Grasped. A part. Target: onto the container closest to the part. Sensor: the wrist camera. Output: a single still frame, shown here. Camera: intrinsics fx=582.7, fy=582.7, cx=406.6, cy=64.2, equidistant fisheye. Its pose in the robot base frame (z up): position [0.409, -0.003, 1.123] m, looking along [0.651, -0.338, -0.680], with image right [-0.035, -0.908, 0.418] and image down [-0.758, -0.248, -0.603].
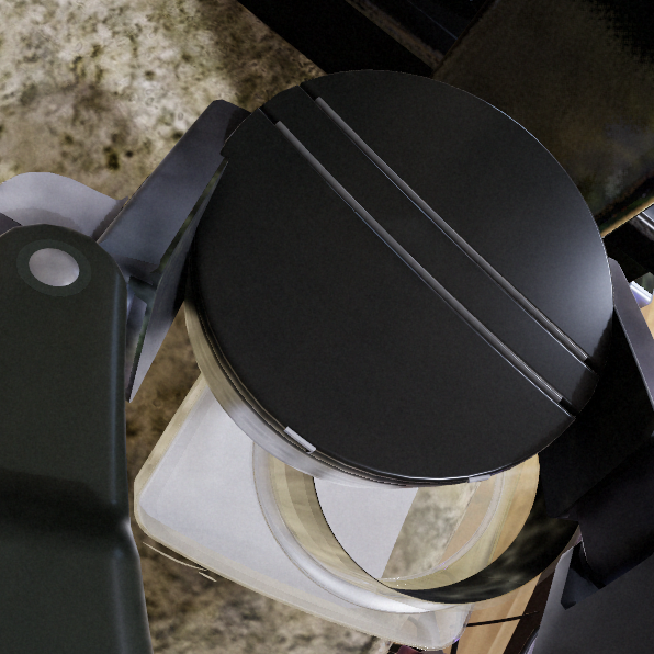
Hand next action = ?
Swing the part's tail end 2° toward the bottom of the picture and 2° away from the viewer, pivoting on its leading end. Move the part 27 mm toward the bottom of the picture and 6 mm away from the viewer. Then slide it straight on.

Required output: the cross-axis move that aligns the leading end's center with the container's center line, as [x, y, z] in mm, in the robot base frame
[-22.9, -15.4, 0.0]

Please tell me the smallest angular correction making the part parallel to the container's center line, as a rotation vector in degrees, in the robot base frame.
[3, -1, 0]

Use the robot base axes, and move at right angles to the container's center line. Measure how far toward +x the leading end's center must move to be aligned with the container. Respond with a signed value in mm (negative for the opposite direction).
-23

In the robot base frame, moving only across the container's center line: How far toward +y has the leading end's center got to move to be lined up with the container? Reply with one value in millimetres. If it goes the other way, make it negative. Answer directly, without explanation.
-15

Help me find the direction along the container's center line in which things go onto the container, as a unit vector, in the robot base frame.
[0.00, 0.00, -1.00]
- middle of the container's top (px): (470, 452)
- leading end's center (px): (377, 300)
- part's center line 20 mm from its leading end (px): (433, 247)
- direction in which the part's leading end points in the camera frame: [-0.37, 0.63, 0.68]
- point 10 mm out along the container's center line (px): (508, 446)
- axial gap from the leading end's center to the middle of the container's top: 3 mm
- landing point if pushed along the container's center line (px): (370, 305)
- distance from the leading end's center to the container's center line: 28 mm
